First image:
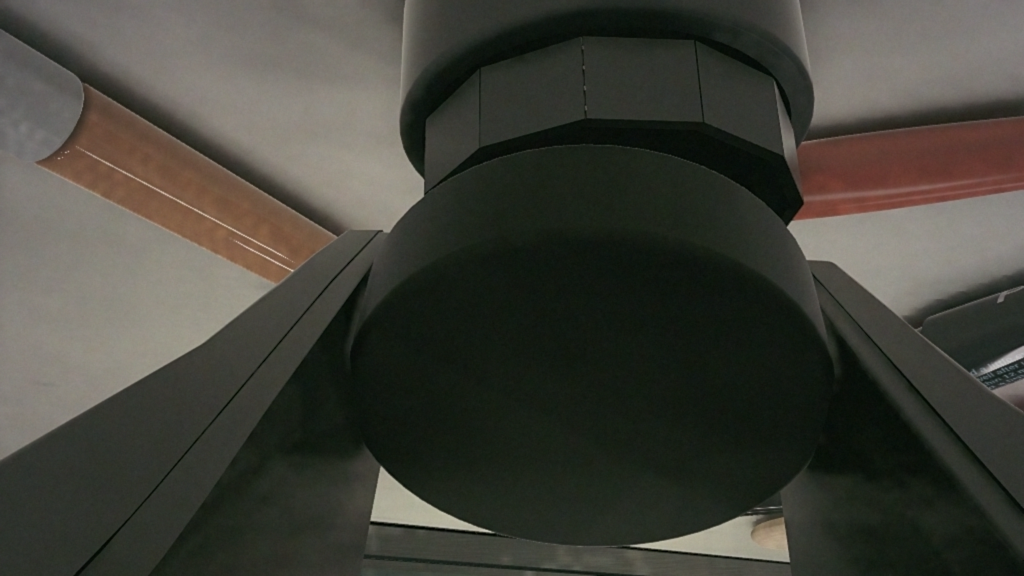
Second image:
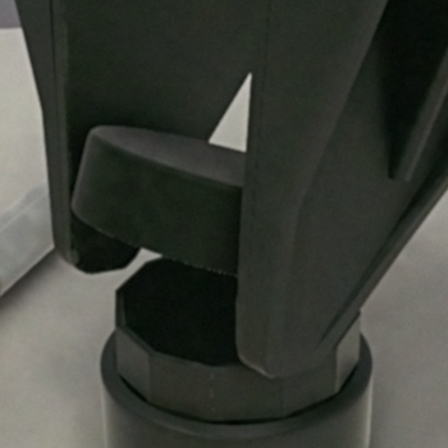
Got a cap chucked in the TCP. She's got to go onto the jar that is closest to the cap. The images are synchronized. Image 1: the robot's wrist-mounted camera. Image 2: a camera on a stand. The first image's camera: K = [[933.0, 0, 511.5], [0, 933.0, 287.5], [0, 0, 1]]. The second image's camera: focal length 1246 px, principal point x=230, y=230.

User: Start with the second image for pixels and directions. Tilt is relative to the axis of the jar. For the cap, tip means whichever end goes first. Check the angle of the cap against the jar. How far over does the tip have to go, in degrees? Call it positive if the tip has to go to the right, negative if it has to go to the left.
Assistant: +15°
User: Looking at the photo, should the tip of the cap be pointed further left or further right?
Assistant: It should be pointed further right.
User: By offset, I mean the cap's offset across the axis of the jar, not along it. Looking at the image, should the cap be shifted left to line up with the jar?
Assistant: No
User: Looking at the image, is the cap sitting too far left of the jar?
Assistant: Yes
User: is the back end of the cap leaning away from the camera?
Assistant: yes
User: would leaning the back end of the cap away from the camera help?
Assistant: no
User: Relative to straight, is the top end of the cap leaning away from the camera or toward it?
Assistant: It leans 18 degrees away from the camera.
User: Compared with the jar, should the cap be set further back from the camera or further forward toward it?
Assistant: Further forward
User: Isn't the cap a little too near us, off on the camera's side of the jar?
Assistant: No
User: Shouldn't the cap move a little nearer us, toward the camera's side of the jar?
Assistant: Yes
